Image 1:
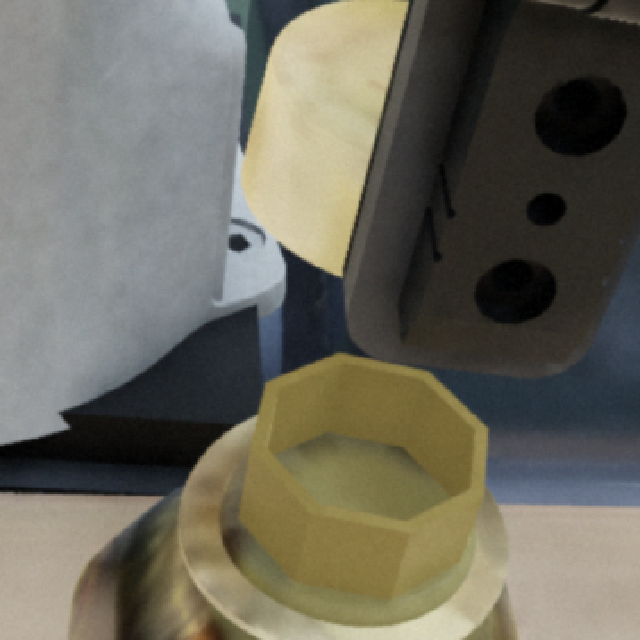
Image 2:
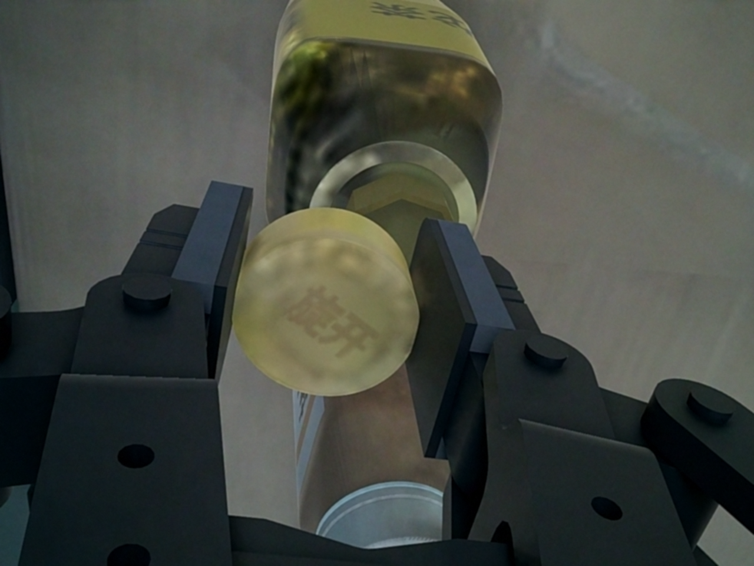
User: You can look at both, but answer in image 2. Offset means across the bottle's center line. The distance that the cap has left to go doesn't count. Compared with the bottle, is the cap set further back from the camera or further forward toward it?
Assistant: Further forward
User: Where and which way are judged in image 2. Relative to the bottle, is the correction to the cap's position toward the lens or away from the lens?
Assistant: Away from the lens
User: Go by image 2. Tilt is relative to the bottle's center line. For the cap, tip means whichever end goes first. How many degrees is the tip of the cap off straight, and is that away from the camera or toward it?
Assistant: 2°, away from the camera
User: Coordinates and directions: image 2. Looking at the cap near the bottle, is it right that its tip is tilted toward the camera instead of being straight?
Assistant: No
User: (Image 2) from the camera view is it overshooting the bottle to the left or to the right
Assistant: to the left
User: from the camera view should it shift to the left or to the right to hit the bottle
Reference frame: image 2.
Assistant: to the right
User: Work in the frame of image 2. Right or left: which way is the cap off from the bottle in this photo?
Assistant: It's off to the left.
